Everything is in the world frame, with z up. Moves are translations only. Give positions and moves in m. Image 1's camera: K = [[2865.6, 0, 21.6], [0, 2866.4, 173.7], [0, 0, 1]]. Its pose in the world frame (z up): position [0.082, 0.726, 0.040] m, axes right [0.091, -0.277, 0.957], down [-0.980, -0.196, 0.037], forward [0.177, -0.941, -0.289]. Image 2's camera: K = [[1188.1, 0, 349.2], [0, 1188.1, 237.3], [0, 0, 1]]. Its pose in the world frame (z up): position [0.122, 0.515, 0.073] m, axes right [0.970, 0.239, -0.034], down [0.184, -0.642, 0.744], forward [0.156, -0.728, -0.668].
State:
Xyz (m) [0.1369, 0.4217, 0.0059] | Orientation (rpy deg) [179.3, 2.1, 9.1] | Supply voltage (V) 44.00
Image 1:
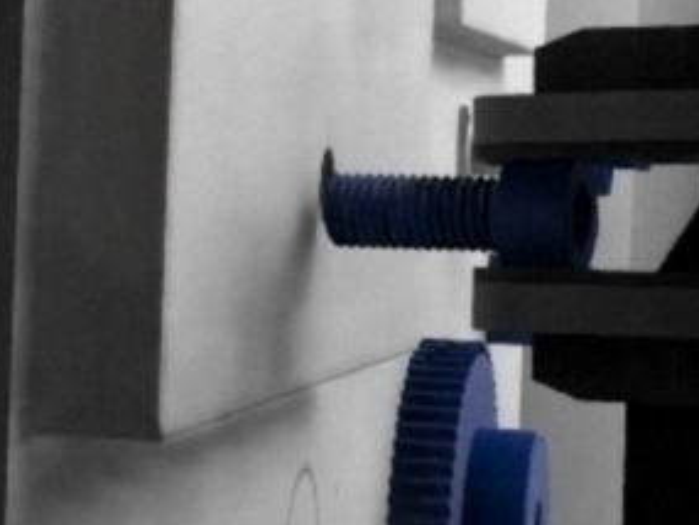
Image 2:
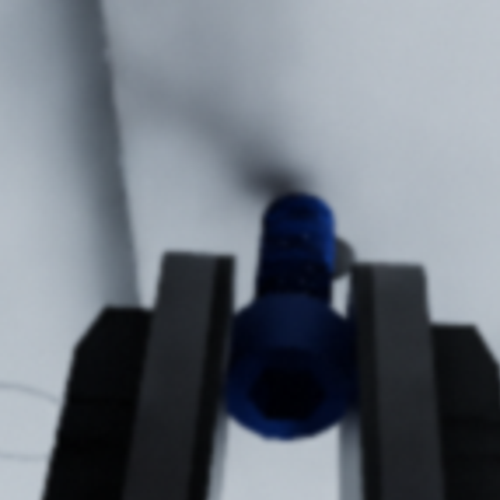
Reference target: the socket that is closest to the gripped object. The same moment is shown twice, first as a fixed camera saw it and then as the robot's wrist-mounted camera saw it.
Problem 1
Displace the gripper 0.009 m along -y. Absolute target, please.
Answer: [0.1369, 0.4127, 0.0059]
